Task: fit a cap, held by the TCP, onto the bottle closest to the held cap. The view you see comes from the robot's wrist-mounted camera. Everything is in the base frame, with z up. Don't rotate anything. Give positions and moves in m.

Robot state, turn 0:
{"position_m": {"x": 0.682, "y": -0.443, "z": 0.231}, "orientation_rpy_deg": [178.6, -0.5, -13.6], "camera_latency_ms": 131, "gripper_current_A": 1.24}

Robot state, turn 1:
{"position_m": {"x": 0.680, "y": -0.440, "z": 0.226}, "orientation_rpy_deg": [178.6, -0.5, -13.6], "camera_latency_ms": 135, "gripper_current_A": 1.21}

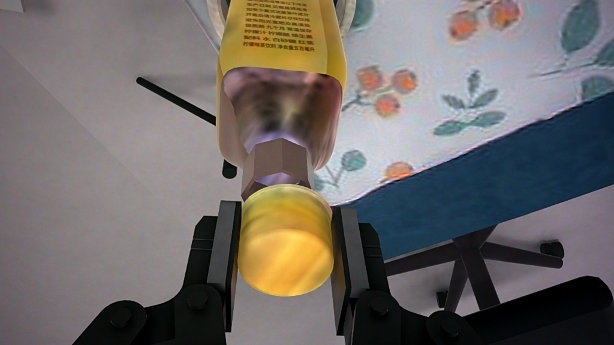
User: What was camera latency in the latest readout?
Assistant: 135 ms
